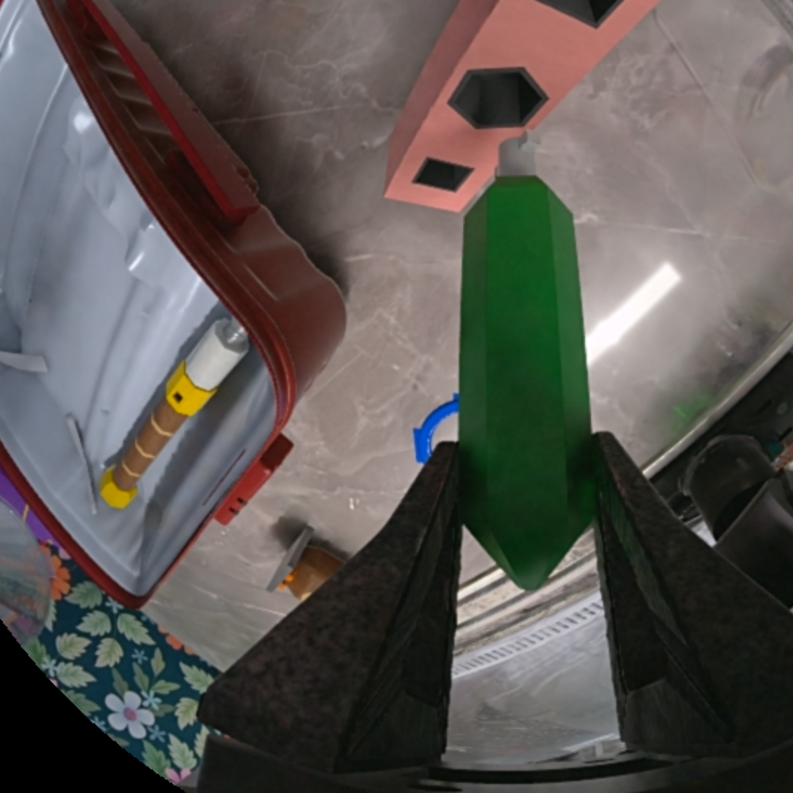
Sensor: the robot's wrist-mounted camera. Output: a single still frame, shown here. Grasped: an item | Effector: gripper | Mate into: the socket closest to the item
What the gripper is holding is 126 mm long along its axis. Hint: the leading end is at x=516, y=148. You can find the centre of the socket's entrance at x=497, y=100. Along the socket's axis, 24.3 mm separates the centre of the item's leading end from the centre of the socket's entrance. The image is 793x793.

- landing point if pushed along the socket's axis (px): x=513, y=95
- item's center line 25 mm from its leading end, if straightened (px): x=520, y=216
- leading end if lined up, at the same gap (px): x=499, y=153
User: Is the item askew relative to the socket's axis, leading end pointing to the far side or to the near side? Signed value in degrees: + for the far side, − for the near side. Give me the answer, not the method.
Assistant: 6
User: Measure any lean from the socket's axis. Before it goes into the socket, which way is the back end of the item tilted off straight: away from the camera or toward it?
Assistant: The back end is tilted 6° toward the camera.
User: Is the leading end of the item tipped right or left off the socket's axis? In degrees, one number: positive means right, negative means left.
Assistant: 1
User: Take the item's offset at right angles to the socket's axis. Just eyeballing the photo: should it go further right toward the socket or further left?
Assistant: It should go further left.
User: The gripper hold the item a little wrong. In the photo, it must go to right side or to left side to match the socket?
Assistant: Left side
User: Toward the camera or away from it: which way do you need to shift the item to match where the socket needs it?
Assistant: Away
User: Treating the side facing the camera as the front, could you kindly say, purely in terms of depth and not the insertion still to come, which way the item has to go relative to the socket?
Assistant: Toward the back
